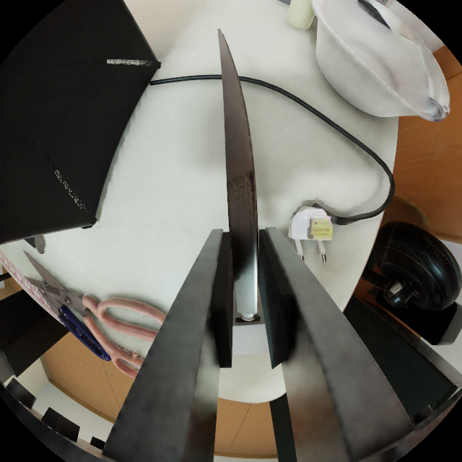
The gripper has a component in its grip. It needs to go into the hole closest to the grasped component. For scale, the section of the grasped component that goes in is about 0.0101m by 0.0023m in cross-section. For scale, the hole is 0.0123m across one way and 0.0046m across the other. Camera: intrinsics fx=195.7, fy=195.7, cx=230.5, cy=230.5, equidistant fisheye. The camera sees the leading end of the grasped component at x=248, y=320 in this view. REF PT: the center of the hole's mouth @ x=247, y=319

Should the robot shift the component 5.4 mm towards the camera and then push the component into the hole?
No. That move goes the wrong way. Turn the component 19° counterclockwise, as seen from its tail end. Shift the component 5.4 mm away from the camera. Then push it straight in.

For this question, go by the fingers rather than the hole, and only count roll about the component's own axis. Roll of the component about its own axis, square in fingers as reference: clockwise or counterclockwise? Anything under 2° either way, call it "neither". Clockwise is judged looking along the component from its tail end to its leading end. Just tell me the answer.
Clockwise

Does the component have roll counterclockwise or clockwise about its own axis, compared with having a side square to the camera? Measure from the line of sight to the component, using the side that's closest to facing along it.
Clockwise
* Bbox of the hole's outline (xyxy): [235, 315, 261, 322]
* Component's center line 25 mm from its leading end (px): x=245, y=268
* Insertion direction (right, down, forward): [0.06, 0.99, 0.13]
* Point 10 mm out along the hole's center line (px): x=247, y=301
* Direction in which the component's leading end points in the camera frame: [0.08, 0.99, 0.12]
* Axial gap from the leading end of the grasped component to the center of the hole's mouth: 2.8 mm
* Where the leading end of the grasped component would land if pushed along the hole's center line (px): x=248, y=325
